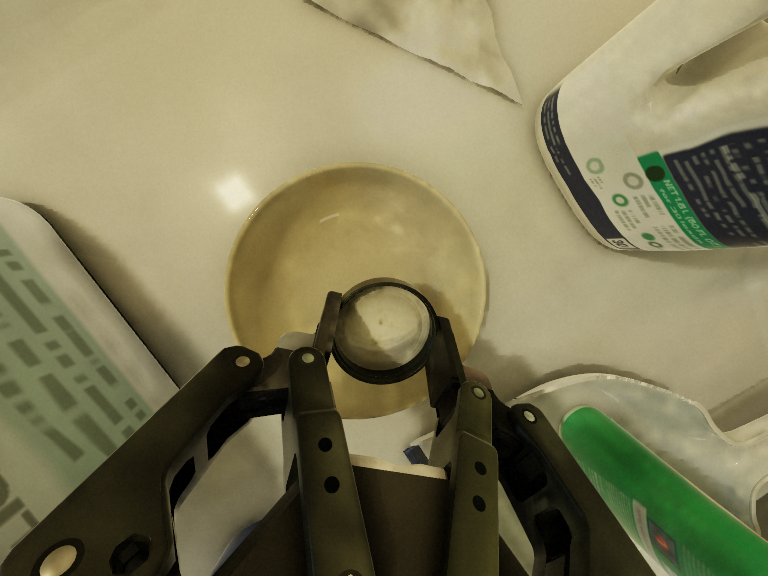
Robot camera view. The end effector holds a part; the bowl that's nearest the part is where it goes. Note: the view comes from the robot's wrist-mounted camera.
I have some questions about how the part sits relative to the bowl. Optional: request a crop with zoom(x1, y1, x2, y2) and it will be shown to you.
zoom(150, 70, 600, 520)
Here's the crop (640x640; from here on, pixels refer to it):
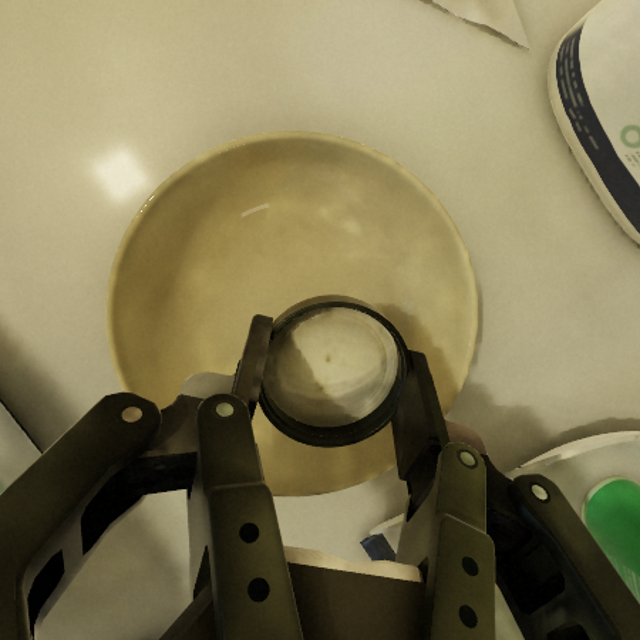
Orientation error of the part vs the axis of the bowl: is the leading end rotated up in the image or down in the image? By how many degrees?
Up, 5°
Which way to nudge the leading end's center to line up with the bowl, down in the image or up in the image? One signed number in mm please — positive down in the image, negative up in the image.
-9.3
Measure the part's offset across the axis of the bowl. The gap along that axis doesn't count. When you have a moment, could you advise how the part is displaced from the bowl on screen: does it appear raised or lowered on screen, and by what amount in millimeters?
Lowered, 9.3 mm
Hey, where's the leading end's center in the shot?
(330, 363)
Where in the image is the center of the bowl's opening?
(299, 326)
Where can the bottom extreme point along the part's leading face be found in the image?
(329, 429)
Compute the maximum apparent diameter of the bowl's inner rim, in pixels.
361 px
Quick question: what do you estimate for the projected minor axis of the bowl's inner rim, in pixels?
351 px
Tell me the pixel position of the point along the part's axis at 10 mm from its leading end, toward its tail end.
(333, 374)
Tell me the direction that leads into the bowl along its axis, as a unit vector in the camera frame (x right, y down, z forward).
[-0.10, -0.16, 0.98]
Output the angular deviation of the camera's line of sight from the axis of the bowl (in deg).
11°
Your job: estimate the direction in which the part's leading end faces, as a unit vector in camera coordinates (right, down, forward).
[-0.09, -0.24, 0.97]
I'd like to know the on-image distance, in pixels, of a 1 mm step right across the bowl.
2.6
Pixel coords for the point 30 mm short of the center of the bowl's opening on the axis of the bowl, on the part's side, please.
(302, 345)
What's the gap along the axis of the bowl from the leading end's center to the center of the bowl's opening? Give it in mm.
Hard to tell from nearly end-on: roughly 13 to 30 mm. A side view would help.
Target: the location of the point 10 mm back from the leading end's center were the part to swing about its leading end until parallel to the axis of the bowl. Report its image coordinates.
(333, 372)
